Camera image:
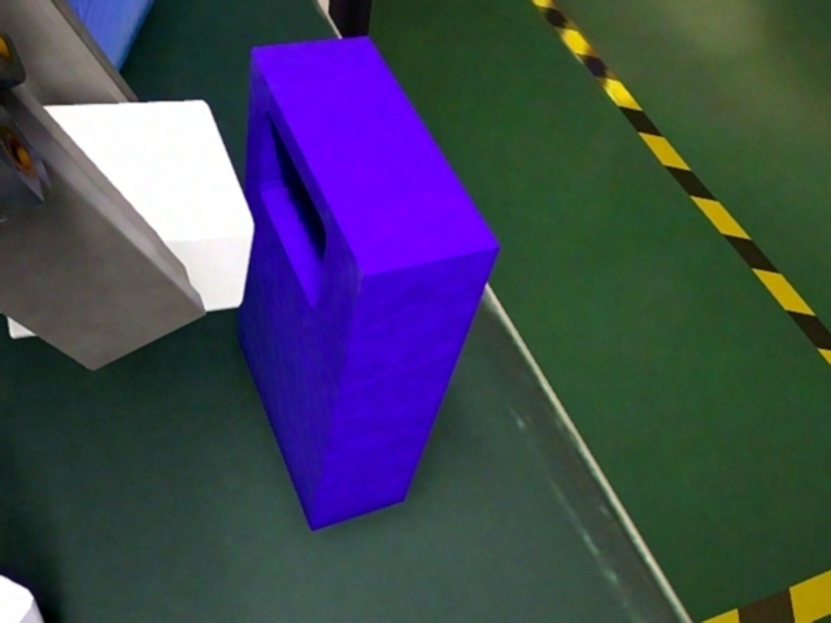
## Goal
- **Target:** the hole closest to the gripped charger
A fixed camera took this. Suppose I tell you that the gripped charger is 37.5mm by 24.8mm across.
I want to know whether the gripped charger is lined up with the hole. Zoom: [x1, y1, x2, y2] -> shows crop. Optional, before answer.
[70, 0, 460, 390]
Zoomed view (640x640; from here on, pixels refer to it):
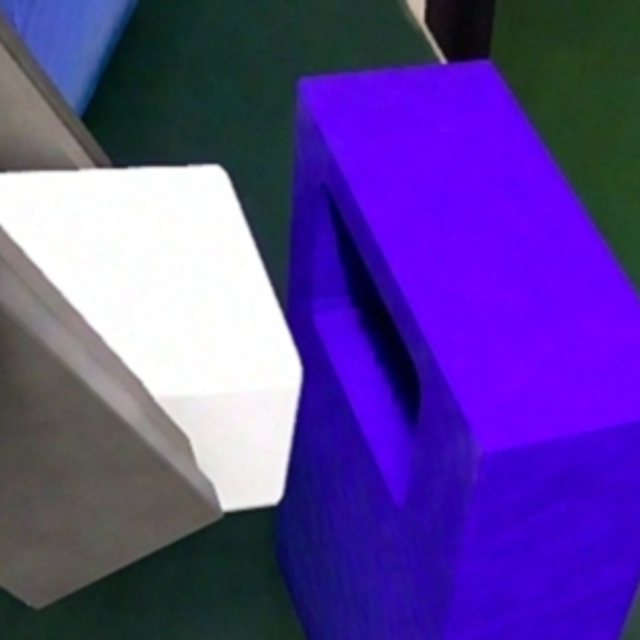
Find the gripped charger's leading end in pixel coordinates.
[253, 333]
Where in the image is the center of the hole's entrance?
[361, 345]
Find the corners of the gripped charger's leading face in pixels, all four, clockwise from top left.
[223, 155], [307, 368], [283, 513], [209, 305]
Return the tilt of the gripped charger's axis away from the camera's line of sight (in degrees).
76
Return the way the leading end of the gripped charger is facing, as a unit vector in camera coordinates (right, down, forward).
[0.89, -0.14, 0.43]
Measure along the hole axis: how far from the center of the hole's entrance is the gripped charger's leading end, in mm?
14.0 mm
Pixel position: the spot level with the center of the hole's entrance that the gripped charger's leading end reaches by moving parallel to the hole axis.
[361, 315]
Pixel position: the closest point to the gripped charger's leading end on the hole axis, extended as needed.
[254, 363]
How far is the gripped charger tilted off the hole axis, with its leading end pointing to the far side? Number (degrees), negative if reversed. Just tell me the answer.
2
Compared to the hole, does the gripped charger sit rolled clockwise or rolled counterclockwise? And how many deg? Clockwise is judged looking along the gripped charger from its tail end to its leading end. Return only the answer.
1° counterclockwise
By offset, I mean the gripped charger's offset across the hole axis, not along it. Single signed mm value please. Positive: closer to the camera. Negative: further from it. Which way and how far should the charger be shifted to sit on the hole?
-2.5
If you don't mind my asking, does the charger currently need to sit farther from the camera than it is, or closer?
farther
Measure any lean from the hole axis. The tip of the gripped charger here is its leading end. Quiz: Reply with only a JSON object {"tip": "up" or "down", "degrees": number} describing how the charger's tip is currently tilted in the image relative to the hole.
{"tip": "down", "degrees": 4}
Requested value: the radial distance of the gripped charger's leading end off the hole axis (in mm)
4.5
